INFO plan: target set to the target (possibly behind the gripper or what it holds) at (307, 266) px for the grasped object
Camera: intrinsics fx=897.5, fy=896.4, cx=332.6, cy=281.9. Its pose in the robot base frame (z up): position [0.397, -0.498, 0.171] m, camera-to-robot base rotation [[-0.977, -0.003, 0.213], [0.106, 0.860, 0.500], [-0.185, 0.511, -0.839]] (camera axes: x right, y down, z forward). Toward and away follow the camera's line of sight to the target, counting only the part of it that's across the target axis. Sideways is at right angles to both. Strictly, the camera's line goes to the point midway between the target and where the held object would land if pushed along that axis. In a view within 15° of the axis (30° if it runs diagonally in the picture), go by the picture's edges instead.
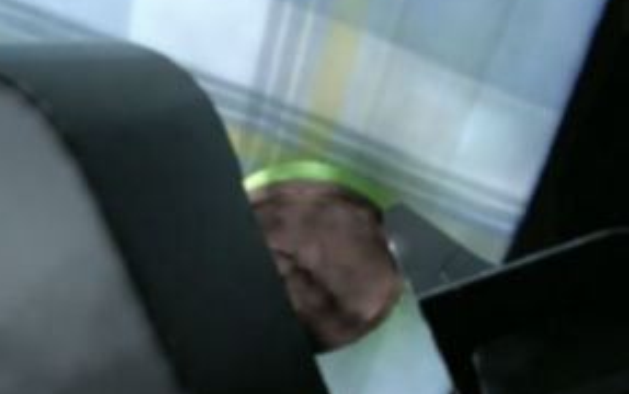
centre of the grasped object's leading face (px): (299, 264)
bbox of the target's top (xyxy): [211, 173, 407, 349]
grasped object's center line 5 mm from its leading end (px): (298, 276)
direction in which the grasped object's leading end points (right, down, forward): [-0.01, -0.53, 0.85]
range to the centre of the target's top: 19.5 cm
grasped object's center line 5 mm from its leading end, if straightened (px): (293, 276)
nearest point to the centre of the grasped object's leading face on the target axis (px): (301, 280)
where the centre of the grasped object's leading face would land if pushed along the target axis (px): (305, 249)

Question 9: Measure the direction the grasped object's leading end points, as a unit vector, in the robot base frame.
[0.19, -0.03, -0.98]

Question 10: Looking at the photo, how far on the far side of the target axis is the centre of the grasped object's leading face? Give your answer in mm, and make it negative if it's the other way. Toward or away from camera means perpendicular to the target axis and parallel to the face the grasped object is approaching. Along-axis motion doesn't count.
-3.7

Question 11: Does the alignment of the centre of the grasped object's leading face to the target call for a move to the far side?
yes

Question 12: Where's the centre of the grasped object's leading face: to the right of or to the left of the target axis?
left

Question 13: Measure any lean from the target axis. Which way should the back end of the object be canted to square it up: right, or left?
It should be canted left.

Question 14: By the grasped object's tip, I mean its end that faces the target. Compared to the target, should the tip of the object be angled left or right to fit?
Right.

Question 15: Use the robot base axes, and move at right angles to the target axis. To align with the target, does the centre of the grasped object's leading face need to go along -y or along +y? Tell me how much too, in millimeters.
4.1 mm +y

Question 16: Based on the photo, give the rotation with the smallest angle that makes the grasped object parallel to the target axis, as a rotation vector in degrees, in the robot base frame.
[2, 11, 0]
